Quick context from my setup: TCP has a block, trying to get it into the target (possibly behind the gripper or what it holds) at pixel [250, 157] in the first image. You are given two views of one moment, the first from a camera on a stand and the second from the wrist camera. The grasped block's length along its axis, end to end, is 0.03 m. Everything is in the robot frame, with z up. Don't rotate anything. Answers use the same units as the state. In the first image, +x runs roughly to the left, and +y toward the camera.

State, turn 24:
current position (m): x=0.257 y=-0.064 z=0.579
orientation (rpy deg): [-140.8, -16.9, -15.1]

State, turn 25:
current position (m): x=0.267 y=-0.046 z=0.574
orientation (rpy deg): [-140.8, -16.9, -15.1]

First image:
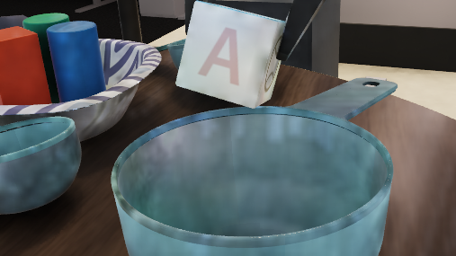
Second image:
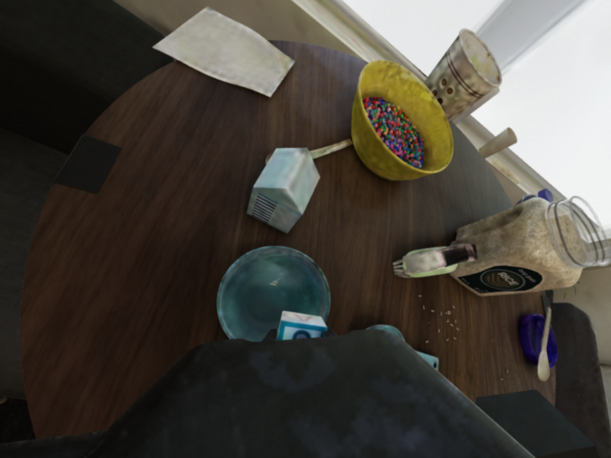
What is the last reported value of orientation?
[-140.8, -16.9, -15.1]
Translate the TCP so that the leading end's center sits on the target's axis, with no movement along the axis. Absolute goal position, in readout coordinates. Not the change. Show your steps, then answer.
Now at x=0.267 y=-0.046 z=0.574
Move by x=-0.004 y=0.029 z=0.000
x: 0.267 - 0.004 = 0.263
y: -0.046 + 0.029 = -0.017
z: 0.574 + 0.000 = 0.574
Answer: x=0.263 y=-0.017 z=0.574
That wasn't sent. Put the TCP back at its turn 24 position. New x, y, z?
x=0.257 y=-0.064 z=0.579
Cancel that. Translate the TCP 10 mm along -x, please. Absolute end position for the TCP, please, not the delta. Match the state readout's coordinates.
x=0.257 y=-0.046 z=0.574
